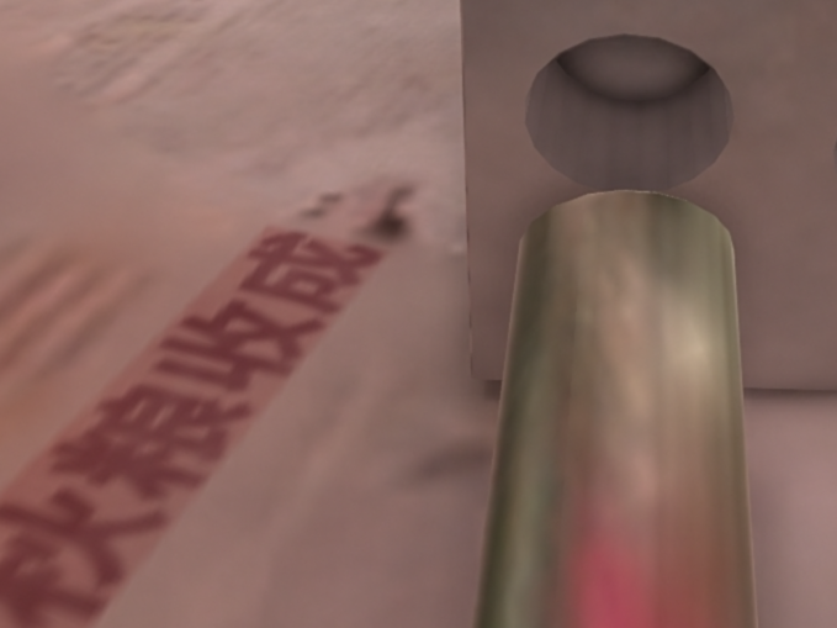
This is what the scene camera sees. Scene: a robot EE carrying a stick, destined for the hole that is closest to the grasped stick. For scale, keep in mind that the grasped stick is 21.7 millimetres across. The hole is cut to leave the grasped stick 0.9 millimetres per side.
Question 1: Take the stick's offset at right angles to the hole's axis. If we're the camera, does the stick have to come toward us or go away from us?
toward us
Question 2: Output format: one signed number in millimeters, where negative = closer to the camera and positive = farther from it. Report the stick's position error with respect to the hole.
5
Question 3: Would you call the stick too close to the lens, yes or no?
No
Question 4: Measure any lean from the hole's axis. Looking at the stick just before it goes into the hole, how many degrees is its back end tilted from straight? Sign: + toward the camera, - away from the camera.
-9°
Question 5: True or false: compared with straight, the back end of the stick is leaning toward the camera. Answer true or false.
false
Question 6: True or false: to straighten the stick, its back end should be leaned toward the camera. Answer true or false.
true
